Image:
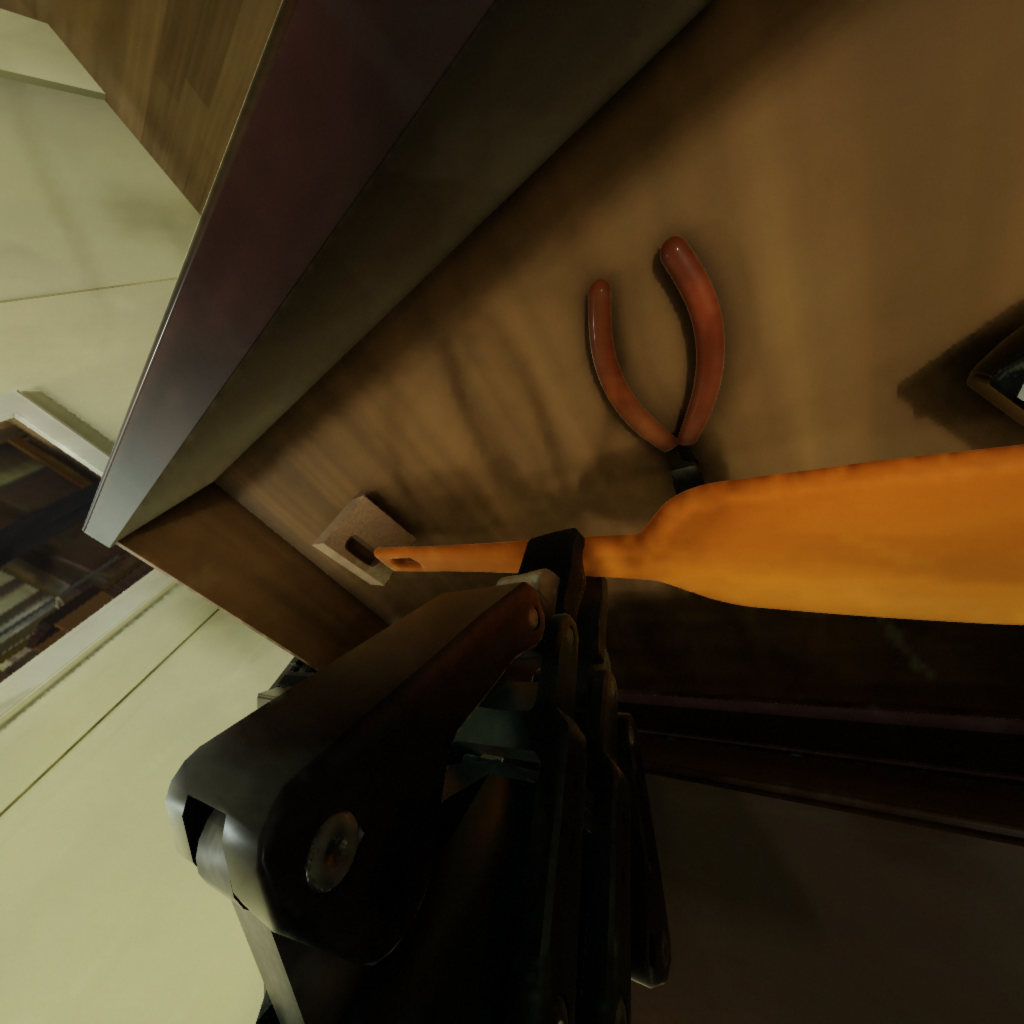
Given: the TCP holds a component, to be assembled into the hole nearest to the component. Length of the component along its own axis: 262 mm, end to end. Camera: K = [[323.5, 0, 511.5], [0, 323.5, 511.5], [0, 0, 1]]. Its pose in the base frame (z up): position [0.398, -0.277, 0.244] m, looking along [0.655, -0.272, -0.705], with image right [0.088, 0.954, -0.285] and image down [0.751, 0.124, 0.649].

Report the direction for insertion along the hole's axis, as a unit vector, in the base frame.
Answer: [0.47, -0.86, -0.20]
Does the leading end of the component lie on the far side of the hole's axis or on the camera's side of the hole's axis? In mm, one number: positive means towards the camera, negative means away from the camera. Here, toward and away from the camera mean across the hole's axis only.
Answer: -4
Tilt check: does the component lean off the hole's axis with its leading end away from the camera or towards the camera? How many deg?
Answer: Towards, 3.6 deg
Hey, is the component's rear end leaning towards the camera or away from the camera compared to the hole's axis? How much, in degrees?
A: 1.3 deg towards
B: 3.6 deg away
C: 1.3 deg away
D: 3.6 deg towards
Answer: B
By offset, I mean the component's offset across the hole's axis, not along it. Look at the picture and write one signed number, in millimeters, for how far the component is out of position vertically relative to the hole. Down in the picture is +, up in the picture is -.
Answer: +7 mm
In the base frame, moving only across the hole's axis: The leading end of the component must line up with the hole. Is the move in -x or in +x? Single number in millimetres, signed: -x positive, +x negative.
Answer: +7
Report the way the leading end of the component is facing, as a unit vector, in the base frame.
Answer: [0.42, -0.89, -0.17]
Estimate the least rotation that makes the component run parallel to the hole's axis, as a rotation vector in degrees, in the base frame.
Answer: [2, 0, 3]
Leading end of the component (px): (385, 559)
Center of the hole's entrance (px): (363, 551)
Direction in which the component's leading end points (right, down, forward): [-0.77, 0.09, 0.64]
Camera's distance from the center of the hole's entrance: 26.3 cm
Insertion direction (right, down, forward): [-0.72, 0.11, 0.68]
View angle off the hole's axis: 22.0 deg
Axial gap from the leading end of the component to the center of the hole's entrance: 26 mm
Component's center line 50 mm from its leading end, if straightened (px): (425, 558)
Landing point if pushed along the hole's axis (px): (369, 560)
